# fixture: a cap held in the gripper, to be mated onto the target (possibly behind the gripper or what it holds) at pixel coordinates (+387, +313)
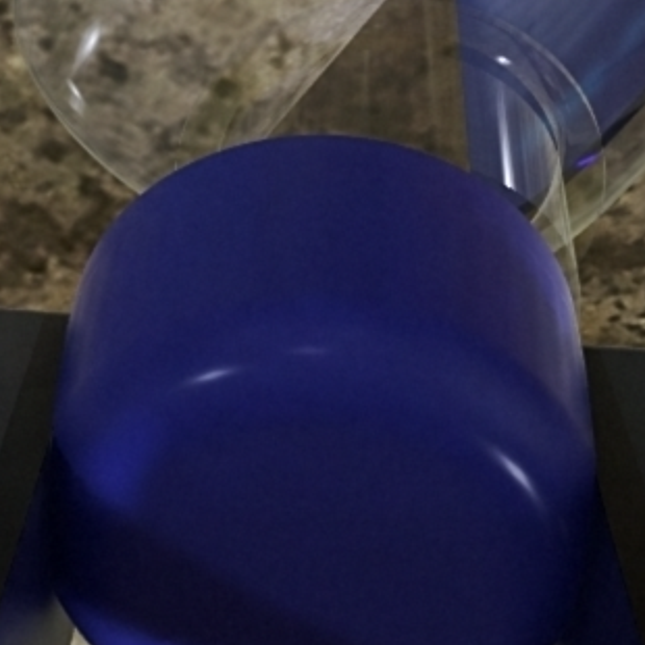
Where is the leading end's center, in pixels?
[320, 352]
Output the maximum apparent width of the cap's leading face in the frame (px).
504 px
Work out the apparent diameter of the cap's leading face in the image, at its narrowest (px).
402 px
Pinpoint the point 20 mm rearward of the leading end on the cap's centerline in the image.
[312, 584]
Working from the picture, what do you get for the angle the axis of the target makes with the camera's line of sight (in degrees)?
39°
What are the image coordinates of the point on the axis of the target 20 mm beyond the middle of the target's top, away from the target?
[389, 535]
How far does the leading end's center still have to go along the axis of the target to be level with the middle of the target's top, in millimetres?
7.8 mm
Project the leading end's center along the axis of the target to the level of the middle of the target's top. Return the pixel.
[323, 275]
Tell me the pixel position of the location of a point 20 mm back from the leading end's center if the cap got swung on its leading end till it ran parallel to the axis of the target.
[309, 601]
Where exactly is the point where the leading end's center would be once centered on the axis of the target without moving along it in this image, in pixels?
[388, 391]
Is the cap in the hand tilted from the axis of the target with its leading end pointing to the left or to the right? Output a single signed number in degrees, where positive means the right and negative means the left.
0
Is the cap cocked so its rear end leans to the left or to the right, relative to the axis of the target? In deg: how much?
0°
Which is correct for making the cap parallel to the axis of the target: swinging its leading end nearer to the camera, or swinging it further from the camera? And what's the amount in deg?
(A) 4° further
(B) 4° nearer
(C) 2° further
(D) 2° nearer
B
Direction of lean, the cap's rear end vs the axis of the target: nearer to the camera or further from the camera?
Nearer
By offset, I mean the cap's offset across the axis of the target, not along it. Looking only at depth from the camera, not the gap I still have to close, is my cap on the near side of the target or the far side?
It's on the near side.
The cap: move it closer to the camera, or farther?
Farther
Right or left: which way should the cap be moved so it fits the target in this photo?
right
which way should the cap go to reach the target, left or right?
right
